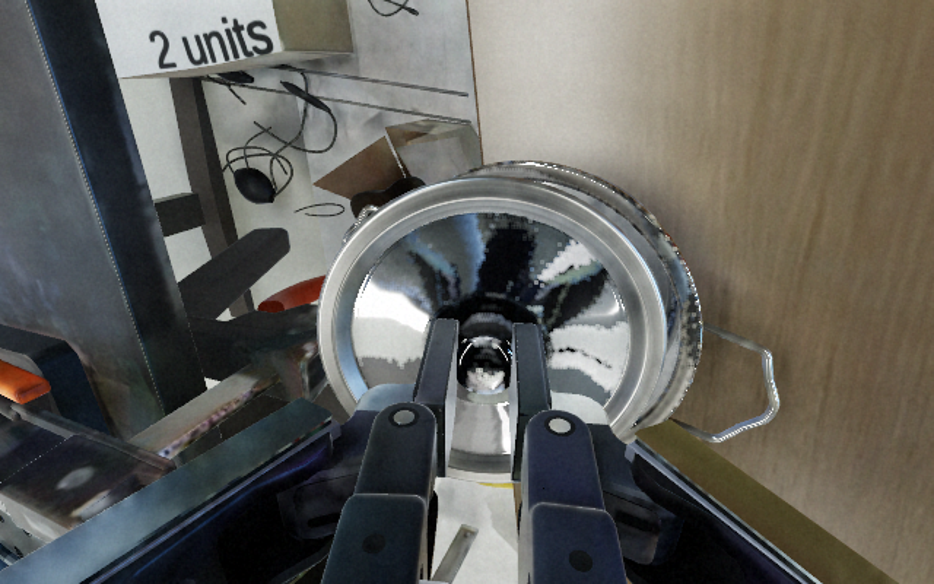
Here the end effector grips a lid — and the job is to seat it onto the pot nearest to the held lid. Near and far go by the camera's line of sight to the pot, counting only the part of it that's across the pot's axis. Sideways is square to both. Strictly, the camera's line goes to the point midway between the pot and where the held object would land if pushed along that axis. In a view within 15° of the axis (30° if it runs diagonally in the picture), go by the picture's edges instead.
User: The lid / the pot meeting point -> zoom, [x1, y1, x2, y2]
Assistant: [160, 24, 720, 584]
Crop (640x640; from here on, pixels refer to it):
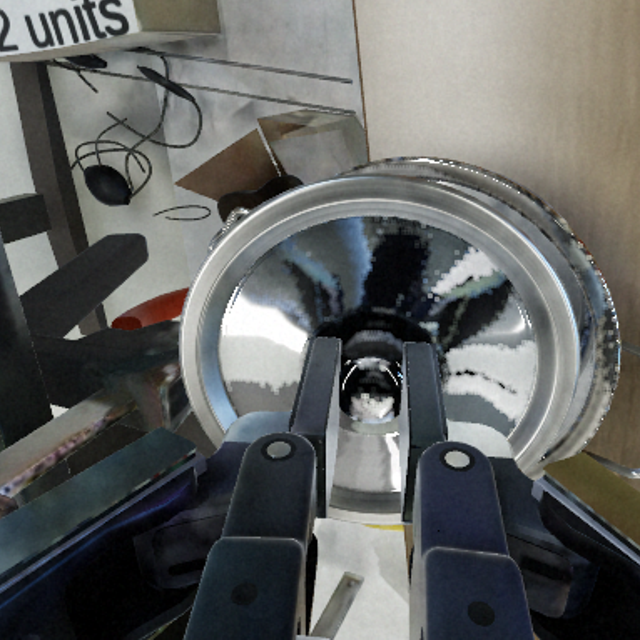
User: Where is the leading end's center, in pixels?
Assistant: (373, 368)
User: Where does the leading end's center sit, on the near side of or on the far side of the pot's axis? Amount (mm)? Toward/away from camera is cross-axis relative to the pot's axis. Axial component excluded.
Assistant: Far side, 4 mm
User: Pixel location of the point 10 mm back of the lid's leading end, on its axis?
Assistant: (371, 389)
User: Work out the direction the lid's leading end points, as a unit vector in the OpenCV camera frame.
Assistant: [0.09, -0.41, 0.91]
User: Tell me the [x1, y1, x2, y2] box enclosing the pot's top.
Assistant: [258, 155, 620, 499]
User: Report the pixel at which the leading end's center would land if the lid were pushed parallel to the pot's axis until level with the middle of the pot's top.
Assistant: (394, 343)
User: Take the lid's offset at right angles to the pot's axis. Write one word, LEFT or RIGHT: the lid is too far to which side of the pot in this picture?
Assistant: LEFT
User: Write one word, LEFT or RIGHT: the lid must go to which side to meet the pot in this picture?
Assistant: RIGHT
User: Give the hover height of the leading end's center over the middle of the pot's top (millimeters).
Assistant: 15 mm
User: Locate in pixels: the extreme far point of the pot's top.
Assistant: (333, 451)
